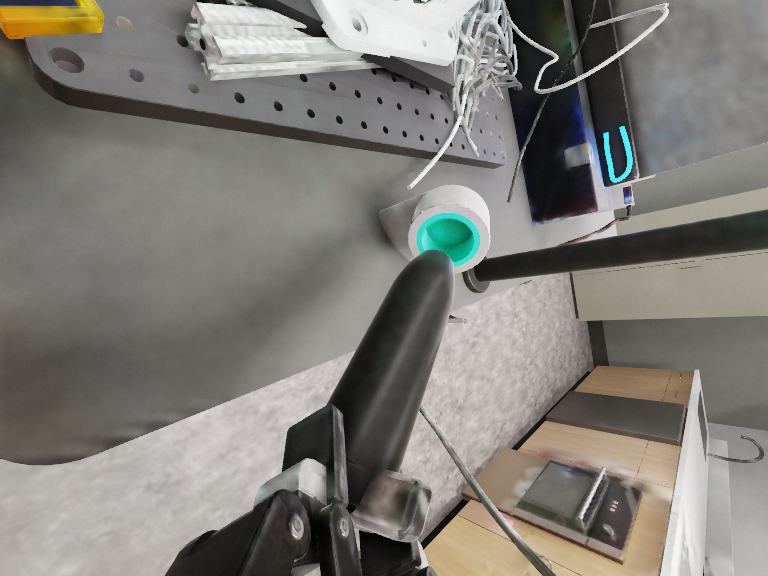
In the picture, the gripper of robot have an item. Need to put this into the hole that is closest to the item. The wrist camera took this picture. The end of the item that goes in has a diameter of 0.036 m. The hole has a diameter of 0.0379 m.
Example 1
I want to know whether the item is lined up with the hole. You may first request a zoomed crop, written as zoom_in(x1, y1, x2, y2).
zoom_in(300, 150, 610, 460)
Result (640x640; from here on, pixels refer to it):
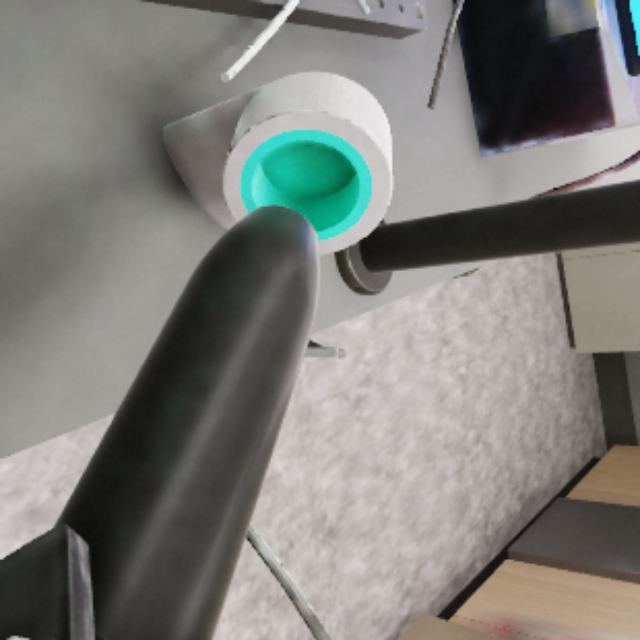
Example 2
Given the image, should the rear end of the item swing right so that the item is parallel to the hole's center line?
yes
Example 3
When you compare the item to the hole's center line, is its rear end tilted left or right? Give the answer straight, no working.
left
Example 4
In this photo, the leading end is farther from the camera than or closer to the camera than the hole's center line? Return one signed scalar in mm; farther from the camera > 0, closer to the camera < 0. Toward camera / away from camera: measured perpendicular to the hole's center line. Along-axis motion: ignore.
2
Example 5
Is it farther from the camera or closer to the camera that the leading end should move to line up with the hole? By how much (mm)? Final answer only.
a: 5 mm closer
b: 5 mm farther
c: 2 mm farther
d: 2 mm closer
d
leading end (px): (280, 233)
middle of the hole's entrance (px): (304, 189)
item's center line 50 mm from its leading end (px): (233, 343)
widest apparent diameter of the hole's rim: 108 px
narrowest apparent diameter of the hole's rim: 92 px
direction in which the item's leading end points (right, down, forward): [0.37, -0.66, 0.65]
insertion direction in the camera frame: [0.23, -0.63, 0.74]
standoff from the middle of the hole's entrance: 27 mm
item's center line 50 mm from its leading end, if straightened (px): (261, 339)
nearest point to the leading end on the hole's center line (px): (298, 232)
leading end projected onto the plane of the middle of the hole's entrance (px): (288, 190)
